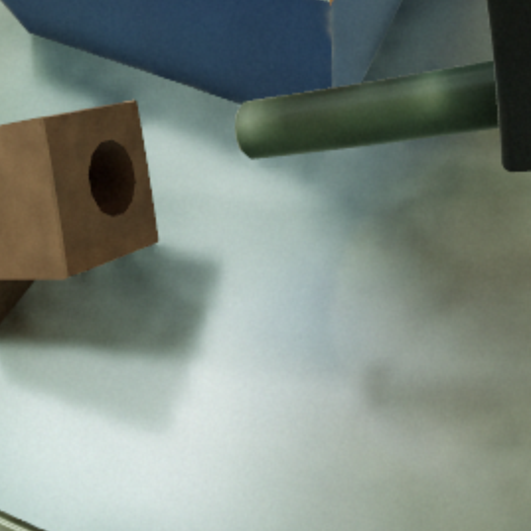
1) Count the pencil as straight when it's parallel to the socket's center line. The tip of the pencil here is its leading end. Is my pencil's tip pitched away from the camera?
No.
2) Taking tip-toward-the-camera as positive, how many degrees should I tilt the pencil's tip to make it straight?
-4 degrees
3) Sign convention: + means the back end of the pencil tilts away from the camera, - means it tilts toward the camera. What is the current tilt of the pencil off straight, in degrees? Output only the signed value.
+4
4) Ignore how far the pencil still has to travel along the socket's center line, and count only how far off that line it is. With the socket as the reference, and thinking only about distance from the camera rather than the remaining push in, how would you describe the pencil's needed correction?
Further from the camera
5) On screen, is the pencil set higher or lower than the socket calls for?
higher
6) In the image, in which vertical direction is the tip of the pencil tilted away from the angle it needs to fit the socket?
Up
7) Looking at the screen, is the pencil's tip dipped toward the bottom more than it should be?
No
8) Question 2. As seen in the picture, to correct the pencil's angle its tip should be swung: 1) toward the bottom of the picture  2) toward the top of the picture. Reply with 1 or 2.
1
